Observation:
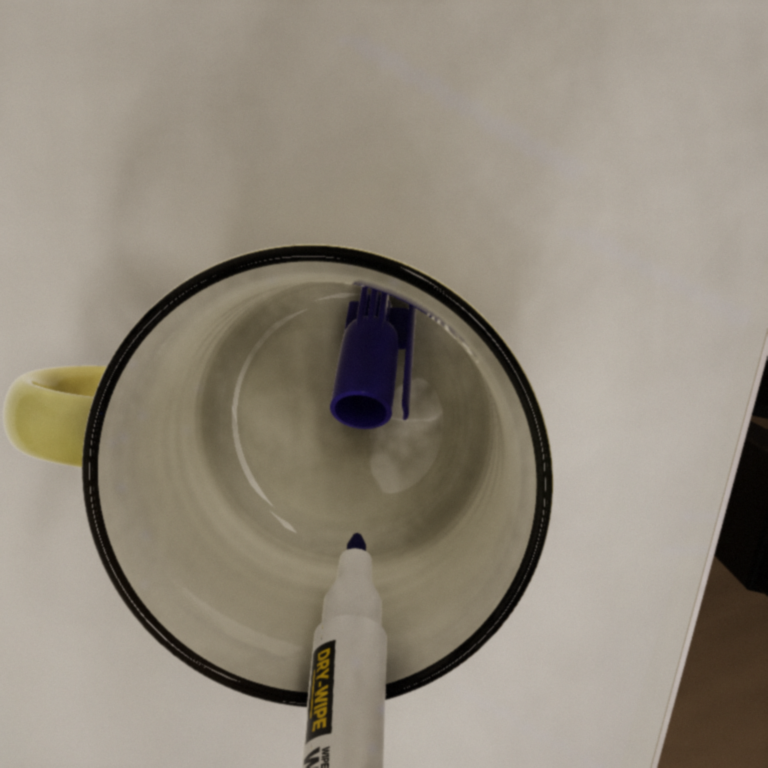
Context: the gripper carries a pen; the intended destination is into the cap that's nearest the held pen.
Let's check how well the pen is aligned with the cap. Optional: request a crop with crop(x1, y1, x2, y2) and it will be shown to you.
crop(220, 330, 540, 650)
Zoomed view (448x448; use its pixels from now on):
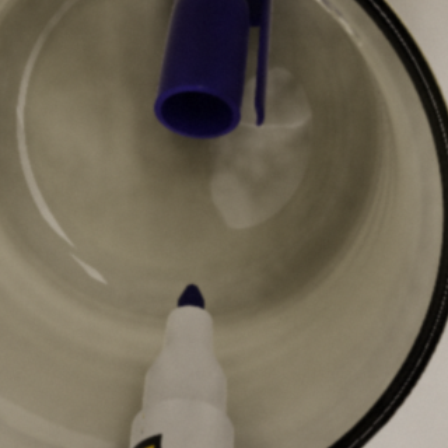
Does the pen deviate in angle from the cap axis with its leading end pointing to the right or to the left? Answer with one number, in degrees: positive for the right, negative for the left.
-3
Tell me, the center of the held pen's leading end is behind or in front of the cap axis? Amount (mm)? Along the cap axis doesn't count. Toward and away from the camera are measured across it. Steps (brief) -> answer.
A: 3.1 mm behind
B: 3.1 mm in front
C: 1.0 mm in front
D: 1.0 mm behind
Leading end at (192,286), cap at (197,113)
Gap along the axis ≈ 32.9 mm
Pushed straight in, it lands at (213,126)
Its miss has a component of 10.2 px away from the viewer
Scale that way ≈ 3.28 px/mm
Offset = 10.2 / 3.28 = 3.1 mm
Final answer: A
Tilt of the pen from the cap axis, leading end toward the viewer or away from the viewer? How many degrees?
Away, 14 deg
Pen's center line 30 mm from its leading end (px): (182,439)
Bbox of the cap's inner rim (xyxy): [160, 91, 233, 135]
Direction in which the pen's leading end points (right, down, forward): [0.02, -0.61, 0.79]
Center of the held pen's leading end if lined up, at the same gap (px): (174,274)
